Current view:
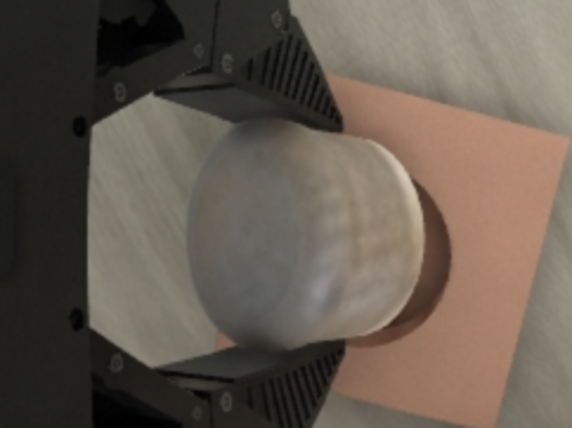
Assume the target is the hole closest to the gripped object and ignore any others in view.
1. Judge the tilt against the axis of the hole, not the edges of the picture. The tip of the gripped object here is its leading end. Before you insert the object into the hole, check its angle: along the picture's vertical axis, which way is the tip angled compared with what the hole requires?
Down

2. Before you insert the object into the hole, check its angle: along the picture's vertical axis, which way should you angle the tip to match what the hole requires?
Up

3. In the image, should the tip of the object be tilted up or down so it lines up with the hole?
up

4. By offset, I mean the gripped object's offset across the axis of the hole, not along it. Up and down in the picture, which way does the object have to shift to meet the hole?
Down

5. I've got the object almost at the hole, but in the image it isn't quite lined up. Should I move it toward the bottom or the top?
bottom

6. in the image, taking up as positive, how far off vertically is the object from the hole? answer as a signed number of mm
+8.0 mm

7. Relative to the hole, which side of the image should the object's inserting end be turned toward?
Left

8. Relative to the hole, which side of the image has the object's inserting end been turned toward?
Right
